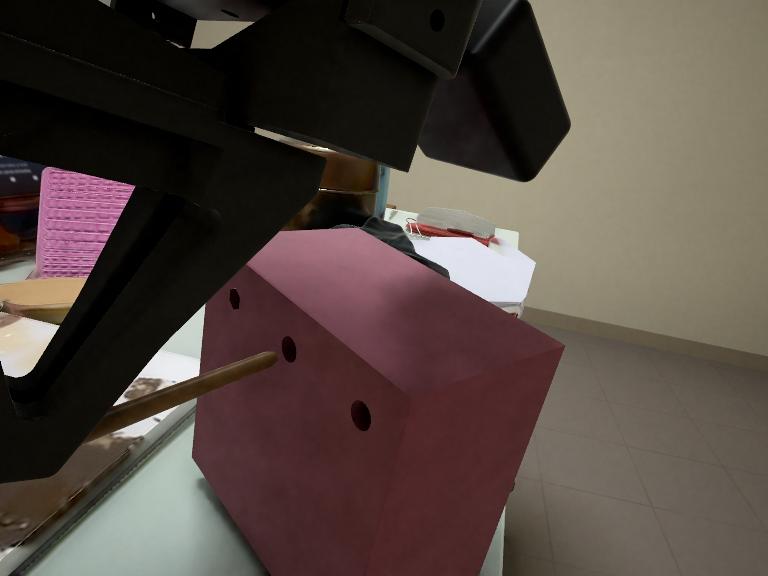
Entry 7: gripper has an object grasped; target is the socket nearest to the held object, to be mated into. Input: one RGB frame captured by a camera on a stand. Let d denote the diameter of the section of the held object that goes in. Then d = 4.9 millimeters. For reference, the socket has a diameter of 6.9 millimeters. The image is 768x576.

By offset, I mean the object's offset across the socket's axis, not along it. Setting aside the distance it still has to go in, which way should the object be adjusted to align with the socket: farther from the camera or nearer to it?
Farther

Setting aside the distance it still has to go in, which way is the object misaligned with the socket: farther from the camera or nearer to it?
Nearer

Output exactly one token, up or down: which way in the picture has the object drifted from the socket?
down

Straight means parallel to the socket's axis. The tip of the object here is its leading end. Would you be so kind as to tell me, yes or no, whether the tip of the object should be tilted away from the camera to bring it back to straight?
Yes

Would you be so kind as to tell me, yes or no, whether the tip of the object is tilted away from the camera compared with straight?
No

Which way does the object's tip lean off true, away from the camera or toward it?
Toward

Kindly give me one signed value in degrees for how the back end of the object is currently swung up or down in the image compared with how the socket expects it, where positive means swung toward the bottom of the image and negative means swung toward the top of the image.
+8°

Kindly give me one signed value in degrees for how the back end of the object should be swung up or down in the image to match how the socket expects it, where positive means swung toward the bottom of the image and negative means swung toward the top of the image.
-8°

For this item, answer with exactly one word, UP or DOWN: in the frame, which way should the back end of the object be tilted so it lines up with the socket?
UP
